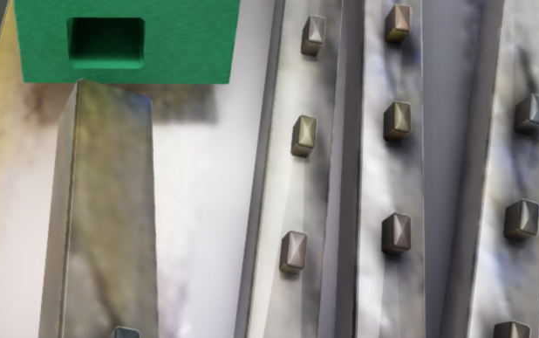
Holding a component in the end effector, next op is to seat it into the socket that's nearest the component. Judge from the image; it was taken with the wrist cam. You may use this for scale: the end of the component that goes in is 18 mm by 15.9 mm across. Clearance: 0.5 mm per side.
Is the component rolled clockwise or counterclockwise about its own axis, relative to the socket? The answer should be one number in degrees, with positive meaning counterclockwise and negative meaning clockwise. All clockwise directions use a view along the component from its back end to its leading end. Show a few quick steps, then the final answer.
Across its leading end, its midline runs from (68, 96) to (140, 115)
Matched to the socket, that would run from (66, 106) to (143, 106)
So it's rolled about 20° clockwise
So: -20
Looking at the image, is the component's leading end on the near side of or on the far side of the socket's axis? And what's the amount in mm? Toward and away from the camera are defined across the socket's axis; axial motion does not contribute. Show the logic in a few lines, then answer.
Leading end at (104, 106), socket at (106, 43)
Gap along the axis ≈ 17.0 mm
Pushed straight in, it lands at (106, 56)
Its miss has a component of 12.9 px to the far side
Scale that way ≈ 2.96 px/mm
Offset = 12.9 / 2.96 = 4.4 mm
So: far side, 4.4 mm
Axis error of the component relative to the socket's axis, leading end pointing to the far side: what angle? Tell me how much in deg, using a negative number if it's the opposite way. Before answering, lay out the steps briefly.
Leading end at (104, 106)
50 mm back along its center line: (97, 311)
If it were straight, that would be at (98, 309)
The difference has a component of 2.1 px to the far side
At about 2.76 px/mm, that's 2.1 / 2.76 = 0.8 mm
Its back end leans asin(0.8 / 50) = 1° that way, so its leading end points to the near side
So: -1
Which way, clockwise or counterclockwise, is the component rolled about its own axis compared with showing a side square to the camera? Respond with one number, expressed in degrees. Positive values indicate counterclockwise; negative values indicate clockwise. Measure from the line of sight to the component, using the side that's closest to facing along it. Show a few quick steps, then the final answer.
Across its leading end, its midline runs from (68, 96) to (140, 115)
Square to the camera, that would run from (66, 105) to (143, 107)
So it's rolled about 18° clockwise
So: -18
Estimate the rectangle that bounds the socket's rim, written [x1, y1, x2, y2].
[66, 17, 145, 68]
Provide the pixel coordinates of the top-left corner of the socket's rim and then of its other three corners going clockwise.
(66, 17), (145, 17), (143, 68), (69, 68)
